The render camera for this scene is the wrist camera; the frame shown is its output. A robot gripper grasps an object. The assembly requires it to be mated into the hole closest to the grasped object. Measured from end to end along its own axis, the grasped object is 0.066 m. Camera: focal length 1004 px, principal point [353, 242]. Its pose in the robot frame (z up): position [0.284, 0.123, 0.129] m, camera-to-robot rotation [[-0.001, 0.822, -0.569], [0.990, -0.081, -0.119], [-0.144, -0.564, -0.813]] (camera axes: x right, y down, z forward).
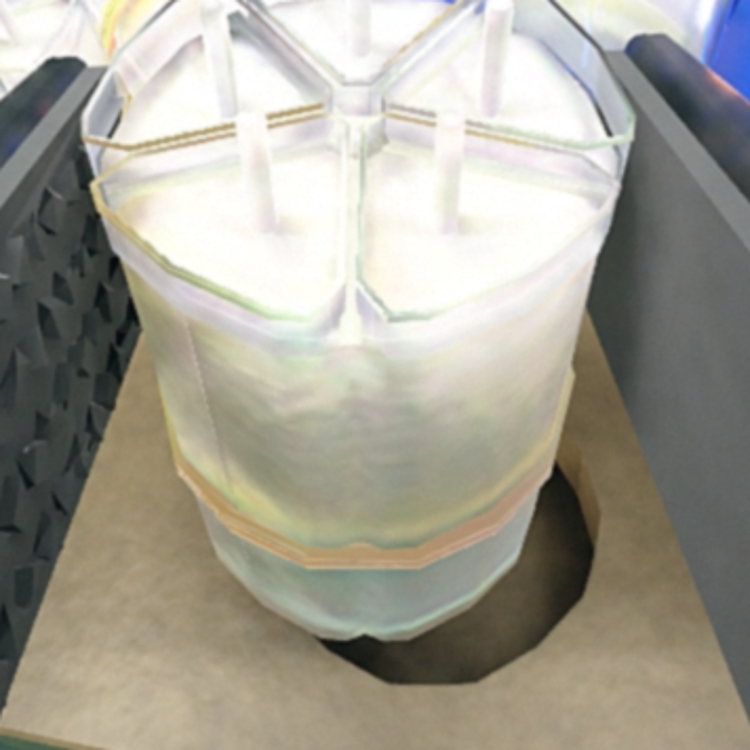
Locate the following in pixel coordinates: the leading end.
[368, 482]

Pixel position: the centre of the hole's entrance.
[427, 507]

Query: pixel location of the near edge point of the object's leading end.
[415, 641]

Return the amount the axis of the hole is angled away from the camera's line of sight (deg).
20 degrees

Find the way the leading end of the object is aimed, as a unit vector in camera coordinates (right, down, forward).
[0.03, 0.65, 0.76]

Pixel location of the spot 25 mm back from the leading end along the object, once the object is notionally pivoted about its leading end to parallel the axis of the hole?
[334, 387]

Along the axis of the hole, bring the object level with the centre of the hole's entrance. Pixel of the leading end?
[372, 492]

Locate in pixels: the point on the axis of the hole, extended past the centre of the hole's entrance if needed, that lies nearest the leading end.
[424, 497]

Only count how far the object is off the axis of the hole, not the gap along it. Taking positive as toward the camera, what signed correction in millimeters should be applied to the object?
+3.8 mm

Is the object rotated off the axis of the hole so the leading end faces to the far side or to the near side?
Near side

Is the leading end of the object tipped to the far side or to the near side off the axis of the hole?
Near side

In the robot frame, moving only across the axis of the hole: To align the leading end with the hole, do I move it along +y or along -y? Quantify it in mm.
+y, 6.6 mm

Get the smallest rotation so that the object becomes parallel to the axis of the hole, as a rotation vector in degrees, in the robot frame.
[7, 6, 0]

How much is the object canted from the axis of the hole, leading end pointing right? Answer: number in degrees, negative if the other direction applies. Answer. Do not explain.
-8

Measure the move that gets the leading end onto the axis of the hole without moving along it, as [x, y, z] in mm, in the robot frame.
[2.2, 6.6, 0.0]

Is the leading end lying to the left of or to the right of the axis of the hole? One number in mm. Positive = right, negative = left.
-5.8

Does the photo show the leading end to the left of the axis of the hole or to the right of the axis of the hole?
Left

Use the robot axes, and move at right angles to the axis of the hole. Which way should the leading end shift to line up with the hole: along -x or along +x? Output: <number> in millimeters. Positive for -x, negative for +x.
-2.2
